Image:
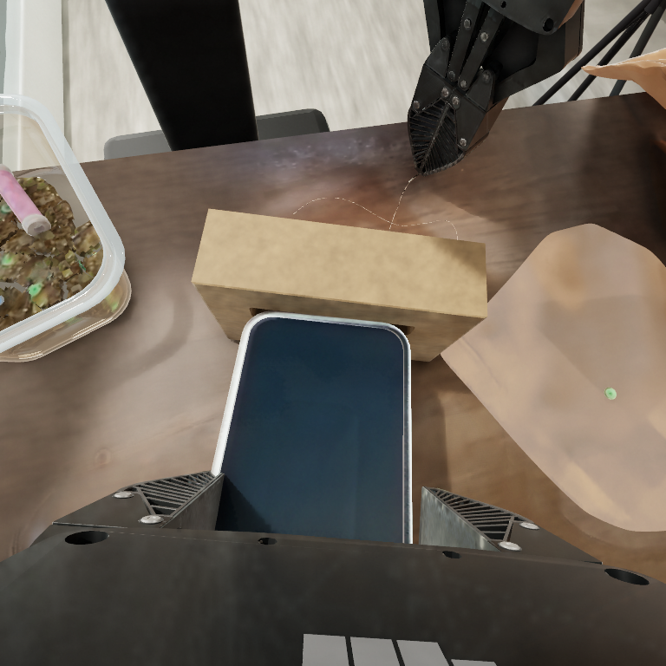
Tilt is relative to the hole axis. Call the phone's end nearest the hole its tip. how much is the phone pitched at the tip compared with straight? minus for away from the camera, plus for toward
-9°

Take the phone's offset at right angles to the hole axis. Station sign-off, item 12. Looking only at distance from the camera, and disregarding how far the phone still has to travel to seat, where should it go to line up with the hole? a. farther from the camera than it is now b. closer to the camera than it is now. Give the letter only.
a

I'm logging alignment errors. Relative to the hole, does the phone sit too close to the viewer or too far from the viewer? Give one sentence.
It sits too close to the viewer.

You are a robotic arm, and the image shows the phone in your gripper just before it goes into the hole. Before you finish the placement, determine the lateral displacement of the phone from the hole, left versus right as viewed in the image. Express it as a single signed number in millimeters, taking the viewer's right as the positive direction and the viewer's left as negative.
-1.6 mm
